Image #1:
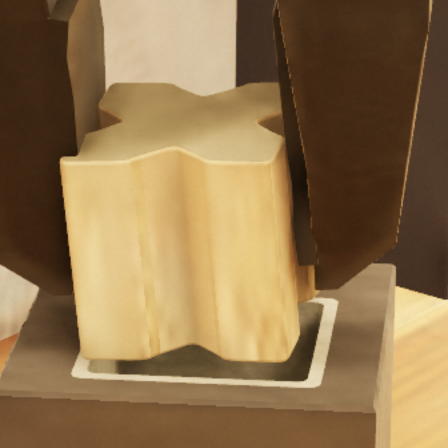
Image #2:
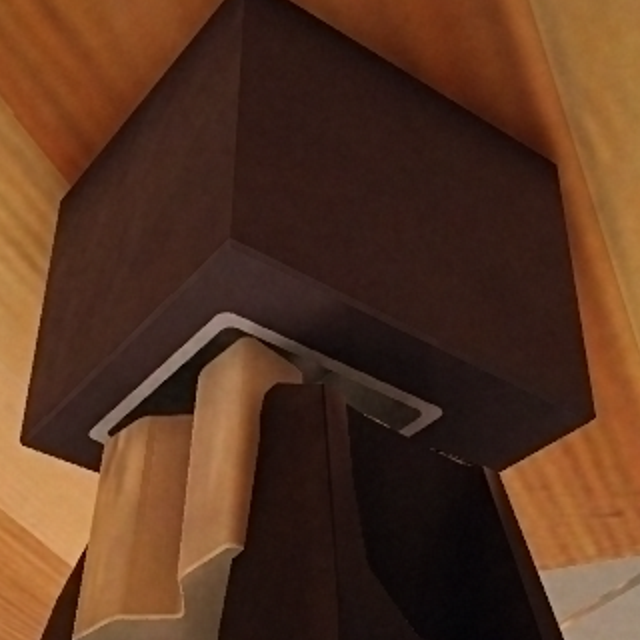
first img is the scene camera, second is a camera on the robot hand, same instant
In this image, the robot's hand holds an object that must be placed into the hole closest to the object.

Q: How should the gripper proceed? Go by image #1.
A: Swing the object's back end 6 degrees to the right and 4 degrees away from the viewer, pivoting on its leading end. Roll it 6 degrees anticlockwise, as seen from its back end. Then slide it straight in.
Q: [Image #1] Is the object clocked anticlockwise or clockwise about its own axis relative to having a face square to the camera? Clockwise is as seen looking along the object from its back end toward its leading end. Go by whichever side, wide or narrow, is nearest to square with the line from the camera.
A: Clockwise
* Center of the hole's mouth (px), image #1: (209, 336)
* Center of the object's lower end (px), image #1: (207, 315)
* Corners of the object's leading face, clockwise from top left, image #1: (130, 270), (328, 272), (289, 364), (79, 361)
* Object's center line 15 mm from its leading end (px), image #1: (196, 198)
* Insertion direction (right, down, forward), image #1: [-0.04, 0.95, 0.31]
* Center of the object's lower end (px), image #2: (257, 444)
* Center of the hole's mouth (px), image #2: (260, 424)
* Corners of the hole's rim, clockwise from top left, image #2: (101, 435), (228, 323), (427, 413), (285, 505)
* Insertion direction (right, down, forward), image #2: [0.05, -0.83, 0.56]
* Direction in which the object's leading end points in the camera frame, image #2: [0.06, -0.75, 0.66]
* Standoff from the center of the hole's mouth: 3 mm
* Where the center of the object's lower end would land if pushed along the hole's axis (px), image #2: (257, 422)
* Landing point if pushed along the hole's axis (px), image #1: (207, 337)
